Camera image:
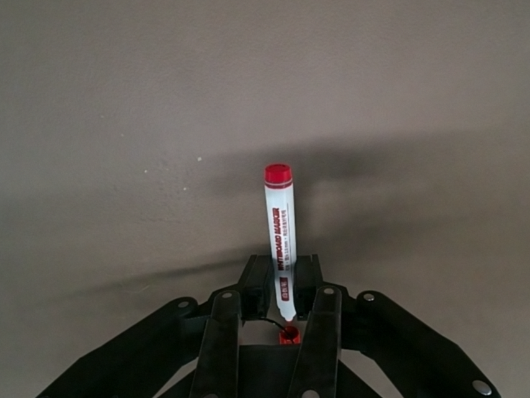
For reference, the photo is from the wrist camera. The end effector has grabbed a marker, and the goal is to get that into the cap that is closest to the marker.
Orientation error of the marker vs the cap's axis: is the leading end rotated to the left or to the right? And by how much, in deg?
Right, 1.5 deg

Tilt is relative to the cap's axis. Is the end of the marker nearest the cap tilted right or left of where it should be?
right

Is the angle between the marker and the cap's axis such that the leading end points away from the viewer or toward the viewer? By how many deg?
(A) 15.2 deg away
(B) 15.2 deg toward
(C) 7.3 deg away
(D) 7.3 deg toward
A

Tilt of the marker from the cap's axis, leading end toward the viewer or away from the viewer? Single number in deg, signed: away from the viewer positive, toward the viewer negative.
+15.2

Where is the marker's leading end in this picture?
[289, 322]

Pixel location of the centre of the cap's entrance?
[289, 332]

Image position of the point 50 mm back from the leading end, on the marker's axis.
[286, 278]

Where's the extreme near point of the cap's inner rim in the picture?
[289, 339]

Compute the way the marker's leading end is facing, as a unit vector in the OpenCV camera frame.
[0.03, 0.88, 0.47]

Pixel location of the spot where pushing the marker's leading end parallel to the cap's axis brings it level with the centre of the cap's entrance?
[289, 334]

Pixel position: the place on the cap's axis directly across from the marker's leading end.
[289, 320]
